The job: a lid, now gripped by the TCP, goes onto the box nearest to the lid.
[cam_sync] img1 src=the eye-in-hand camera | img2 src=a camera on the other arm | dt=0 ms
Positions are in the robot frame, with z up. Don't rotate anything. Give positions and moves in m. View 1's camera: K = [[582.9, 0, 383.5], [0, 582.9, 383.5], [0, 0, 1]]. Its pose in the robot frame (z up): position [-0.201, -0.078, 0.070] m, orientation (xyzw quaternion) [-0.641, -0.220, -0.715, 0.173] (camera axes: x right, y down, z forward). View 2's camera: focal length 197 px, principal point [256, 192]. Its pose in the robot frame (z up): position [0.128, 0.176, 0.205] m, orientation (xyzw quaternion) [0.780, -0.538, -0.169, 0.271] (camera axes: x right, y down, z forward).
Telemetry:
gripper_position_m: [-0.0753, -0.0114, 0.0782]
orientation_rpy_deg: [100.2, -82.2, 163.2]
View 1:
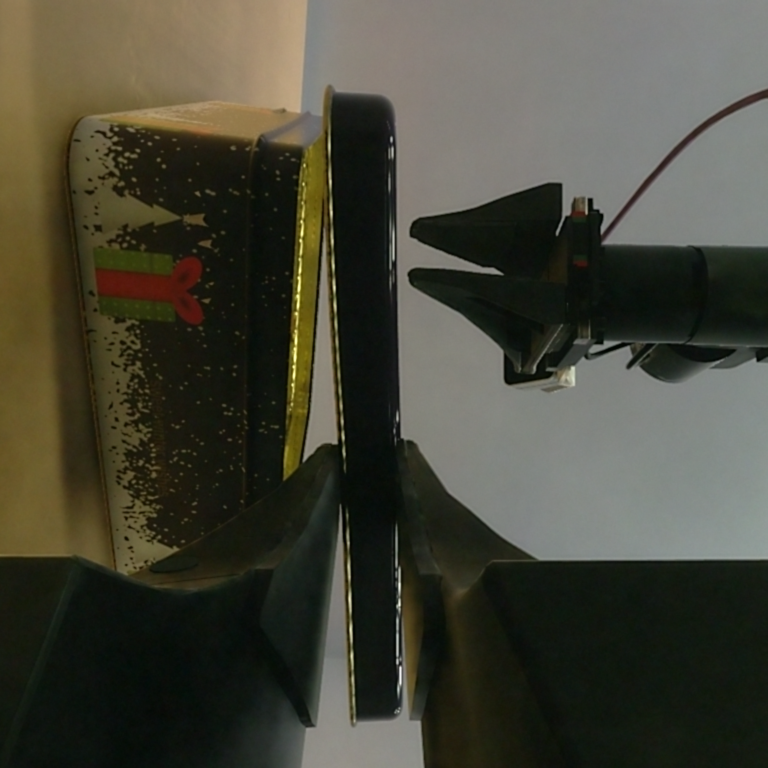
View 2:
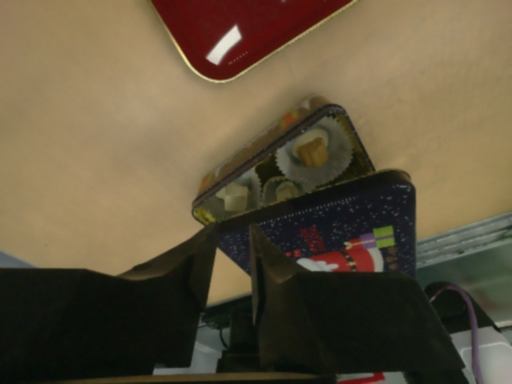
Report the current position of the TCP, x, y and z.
[-0.0753, -0.0114, 0.0782]
